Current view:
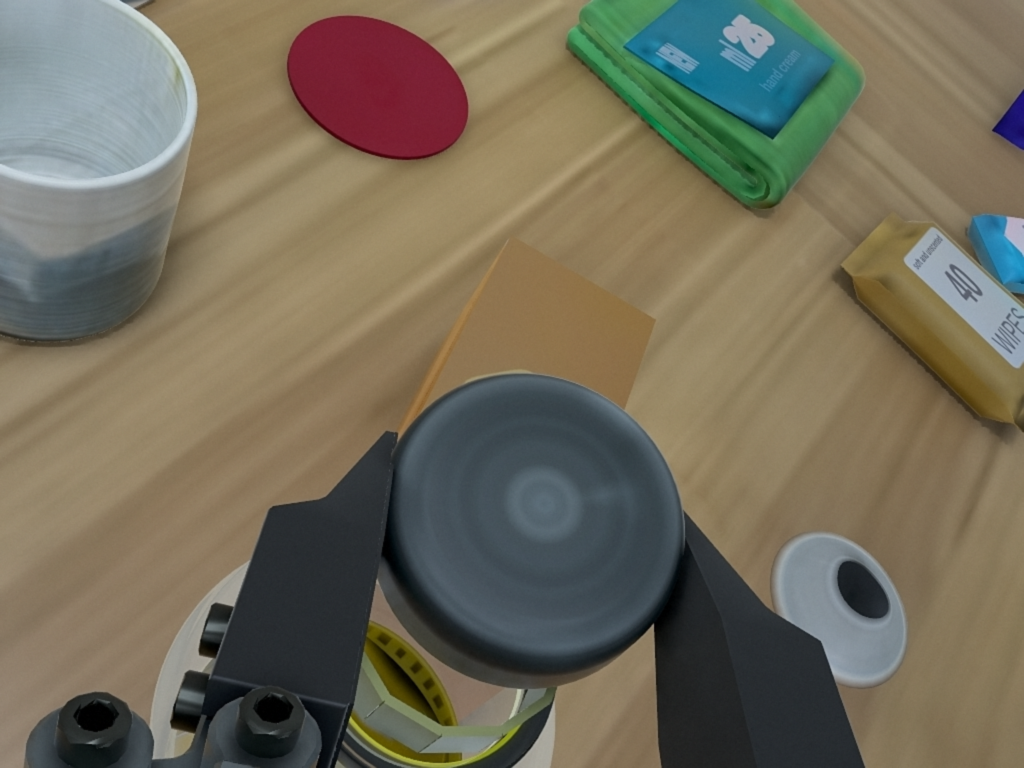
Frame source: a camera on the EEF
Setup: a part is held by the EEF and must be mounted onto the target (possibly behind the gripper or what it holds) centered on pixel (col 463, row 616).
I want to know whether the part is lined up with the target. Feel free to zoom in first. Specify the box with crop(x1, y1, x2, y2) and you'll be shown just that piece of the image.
crop(230, 228, 770, 768)
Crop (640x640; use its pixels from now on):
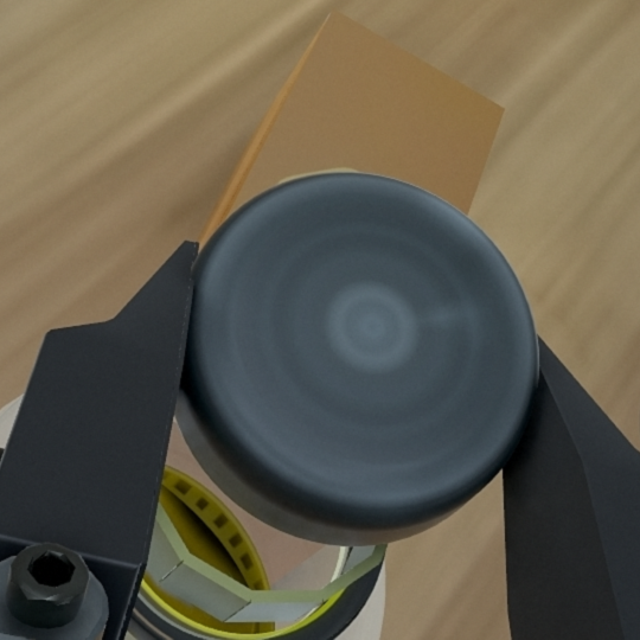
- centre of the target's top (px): (276, 460)
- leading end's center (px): (342, 367)
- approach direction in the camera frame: [-0.39, 0.50, 0.78]
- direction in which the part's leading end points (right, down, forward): [-0.23, 0.44, 0.87]
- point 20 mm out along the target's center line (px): (340, 400)
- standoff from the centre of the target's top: 0.017 m
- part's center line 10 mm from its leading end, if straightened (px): (378, 331)
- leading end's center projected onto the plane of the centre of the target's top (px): (289, 419)
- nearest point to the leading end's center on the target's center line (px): (330, 409)
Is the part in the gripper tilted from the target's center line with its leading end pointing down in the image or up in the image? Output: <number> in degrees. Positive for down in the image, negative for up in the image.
-5.3
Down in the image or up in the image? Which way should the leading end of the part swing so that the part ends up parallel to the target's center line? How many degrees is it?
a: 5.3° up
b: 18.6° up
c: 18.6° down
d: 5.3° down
d
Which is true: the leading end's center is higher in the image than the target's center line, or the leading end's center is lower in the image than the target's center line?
higher
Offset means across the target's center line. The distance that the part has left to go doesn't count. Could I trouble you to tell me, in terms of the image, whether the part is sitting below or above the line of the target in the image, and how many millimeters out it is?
Above, 6 mm
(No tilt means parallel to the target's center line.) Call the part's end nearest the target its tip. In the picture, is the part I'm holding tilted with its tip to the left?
No
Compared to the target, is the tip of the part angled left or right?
Right.
